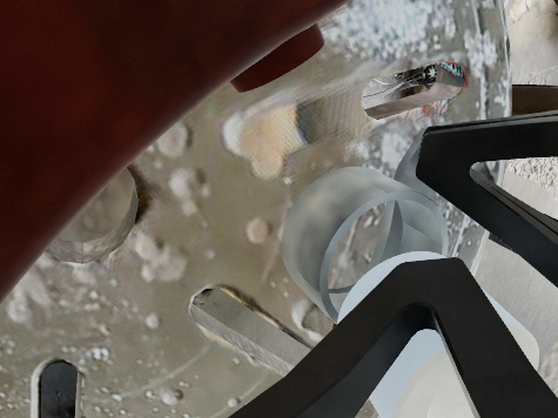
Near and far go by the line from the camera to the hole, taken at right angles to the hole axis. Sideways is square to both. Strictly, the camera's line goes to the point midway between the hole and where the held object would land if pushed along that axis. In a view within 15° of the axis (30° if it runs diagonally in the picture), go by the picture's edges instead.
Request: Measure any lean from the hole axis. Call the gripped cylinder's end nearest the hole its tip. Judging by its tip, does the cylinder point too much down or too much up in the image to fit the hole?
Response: up

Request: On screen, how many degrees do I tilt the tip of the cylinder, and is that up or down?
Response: 8.5°, down

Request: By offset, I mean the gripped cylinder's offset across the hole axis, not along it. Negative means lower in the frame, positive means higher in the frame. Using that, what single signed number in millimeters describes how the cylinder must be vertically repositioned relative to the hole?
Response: +7.1 mm

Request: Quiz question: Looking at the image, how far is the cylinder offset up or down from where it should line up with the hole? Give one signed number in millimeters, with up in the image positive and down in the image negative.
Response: -7.1 mm

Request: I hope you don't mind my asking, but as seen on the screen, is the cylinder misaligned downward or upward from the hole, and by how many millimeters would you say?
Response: Downward, 7.1 mm

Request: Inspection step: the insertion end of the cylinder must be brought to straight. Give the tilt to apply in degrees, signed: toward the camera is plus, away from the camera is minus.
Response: 5.8°

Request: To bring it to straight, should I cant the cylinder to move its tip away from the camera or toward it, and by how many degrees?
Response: Tip toward the camera, 5.8°
